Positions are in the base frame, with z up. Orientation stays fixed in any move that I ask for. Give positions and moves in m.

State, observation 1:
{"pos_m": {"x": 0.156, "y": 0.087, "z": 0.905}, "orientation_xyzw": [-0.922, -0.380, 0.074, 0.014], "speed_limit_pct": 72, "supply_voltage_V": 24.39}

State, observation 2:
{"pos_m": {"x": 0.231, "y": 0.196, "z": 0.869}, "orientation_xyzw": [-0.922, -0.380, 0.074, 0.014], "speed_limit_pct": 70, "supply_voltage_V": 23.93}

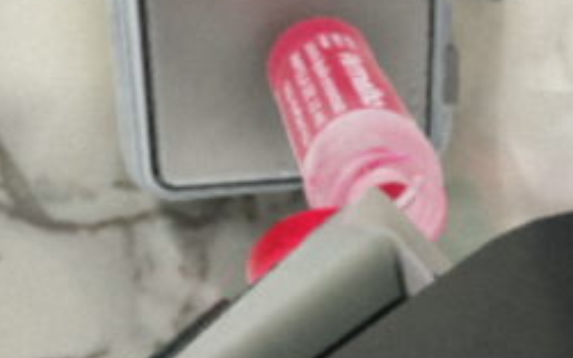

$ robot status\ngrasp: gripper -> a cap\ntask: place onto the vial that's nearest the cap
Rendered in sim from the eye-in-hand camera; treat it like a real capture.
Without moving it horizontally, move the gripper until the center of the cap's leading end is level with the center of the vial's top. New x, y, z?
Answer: {"x": 0.231, "y": 0.196, "z": 0.850}
